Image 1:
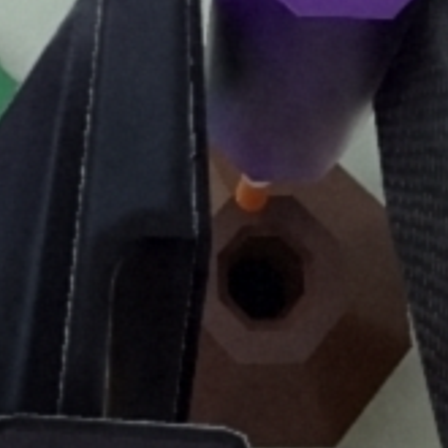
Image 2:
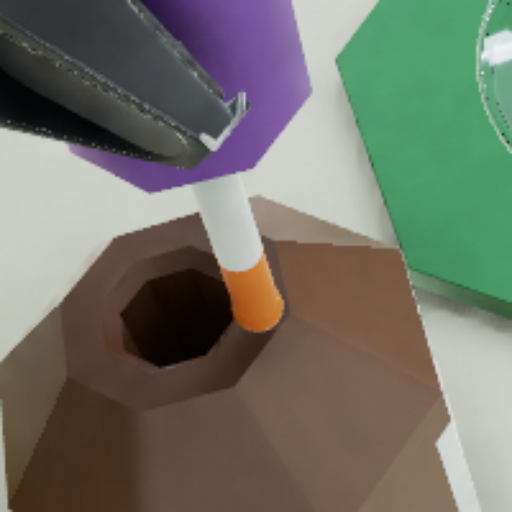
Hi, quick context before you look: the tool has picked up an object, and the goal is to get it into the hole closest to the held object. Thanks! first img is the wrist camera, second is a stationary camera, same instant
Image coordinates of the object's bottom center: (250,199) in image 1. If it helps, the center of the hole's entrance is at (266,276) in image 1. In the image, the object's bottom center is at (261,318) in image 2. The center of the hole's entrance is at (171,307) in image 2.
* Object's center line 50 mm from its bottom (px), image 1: (294,53)
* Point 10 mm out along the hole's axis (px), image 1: (270,270)
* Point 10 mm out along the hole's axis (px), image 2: (139,244)
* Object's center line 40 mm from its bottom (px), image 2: (172,52)
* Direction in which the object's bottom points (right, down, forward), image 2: [0.27, 0.52, 0.81]
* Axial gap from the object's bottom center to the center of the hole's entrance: 2.1 mm
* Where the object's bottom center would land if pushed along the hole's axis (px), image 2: (267,331)
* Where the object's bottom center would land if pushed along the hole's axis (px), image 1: (249,201)

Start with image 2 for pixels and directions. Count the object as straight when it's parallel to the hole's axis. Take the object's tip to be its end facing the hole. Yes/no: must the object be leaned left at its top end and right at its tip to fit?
yes

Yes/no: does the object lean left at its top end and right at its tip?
no

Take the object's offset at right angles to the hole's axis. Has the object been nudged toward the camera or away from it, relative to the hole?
Toward it

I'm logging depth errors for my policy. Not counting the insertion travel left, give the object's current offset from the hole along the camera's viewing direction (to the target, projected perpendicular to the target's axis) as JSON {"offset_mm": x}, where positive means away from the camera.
{"offset_mm": -7.5}

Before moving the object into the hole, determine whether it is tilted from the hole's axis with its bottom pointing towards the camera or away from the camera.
Away

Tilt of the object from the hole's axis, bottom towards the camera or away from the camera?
Away
